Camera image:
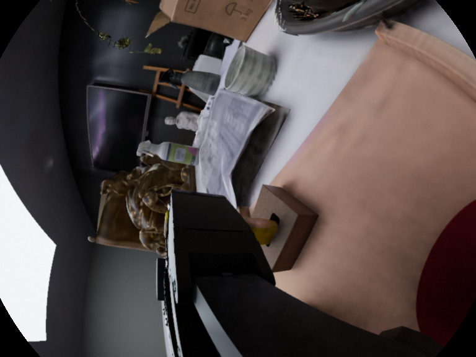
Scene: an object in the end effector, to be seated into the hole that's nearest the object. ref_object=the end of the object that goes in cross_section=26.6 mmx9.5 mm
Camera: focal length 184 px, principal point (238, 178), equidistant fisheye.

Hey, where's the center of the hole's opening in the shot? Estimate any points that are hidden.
(270, 230)
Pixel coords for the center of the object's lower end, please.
(272, 232)
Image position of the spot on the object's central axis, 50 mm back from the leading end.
(218, 231)
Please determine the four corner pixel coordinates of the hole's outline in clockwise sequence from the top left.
(272, 211), (280, 219), (268, 248), (261, 239)
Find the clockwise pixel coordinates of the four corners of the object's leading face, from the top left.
(275, 219), (279, 226), (270, 244), (266, 238)
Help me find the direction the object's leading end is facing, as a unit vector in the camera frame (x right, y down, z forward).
[0.93, 0.13, 0.35]
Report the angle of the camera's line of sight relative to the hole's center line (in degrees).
54.6°
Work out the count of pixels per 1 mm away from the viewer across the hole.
0.6
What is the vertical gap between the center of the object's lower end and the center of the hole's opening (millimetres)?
0.8 mm
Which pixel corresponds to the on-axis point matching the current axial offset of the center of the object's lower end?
(269, 230)
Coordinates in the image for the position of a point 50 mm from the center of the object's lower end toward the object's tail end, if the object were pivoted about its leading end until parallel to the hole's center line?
(219, 231)
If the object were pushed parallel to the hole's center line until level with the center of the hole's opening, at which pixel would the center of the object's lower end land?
(273, 232)
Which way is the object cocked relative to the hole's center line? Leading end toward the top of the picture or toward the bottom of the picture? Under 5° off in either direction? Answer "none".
none
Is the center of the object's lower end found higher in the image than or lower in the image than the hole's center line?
lower
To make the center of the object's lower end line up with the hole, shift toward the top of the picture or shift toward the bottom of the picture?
up
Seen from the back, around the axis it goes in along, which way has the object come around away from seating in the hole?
Clockwise
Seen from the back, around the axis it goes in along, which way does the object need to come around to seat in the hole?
Counterclockwise
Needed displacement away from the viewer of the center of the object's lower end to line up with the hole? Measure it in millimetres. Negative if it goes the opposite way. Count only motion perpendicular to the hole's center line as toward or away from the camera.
4.7
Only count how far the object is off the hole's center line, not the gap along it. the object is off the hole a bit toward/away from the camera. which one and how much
toward, 4.7 mm
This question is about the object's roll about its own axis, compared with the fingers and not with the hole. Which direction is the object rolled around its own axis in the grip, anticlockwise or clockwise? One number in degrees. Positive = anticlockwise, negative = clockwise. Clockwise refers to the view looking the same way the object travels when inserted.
-14.4
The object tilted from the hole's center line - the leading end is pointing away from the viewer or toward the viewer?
toward
